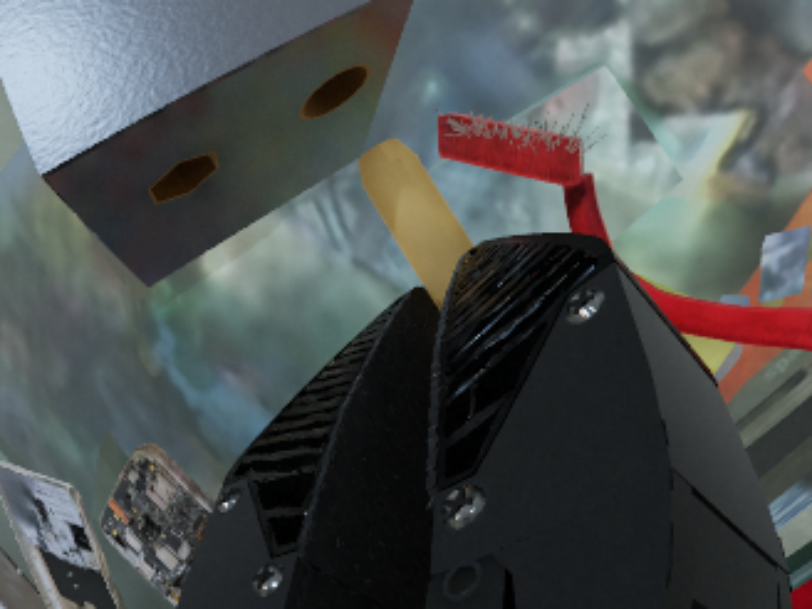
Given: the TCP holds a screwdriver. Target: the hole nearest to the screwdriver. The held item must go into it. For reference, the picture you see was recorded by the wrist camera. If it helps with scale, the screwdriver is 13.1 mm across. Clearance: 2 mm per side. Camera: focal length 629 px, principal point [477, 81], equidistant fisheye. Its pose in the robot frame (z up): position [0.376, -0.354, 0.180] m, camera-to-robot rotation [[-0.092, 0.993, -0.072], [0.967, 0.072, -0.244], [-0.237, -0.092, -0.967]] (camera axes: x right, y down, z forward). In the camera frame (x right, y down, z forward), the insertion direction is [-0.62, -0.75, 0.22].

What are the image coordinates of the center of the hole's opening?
[335, 92]
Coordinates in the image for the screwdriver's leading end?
[378, 152]
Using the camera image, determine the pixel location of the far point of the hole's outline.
[343, 103]
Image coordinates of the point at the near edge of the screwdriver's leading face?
[373, 145]
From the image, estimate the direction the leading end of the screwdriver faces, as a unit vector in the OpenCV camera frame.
[-0.54, -0.78, 0.32]
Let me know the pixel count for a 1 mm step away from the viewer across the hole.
1.6
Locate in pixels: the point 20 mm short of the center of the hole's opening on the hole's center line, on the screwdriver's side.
[388, 164]
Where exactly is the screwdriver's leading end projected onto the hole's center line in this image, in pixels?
[379, 152]
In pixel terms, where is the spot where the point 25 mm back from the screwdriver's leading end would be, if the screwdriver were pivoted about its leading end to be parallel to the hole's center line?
[450, 246]
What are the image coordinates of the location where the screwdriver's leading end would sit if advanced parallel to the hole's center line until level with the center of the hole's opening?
[334, 93]
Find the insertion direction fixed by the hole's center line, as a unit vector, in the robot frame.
[-0.71, -0.71, 0.00]
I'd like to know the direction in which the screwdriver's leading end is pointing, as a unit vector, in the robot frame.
[-0.75, -0.66, -0.11]
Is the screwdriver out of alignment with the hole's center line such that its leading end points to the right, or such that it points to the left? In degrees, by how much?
Right, 6°
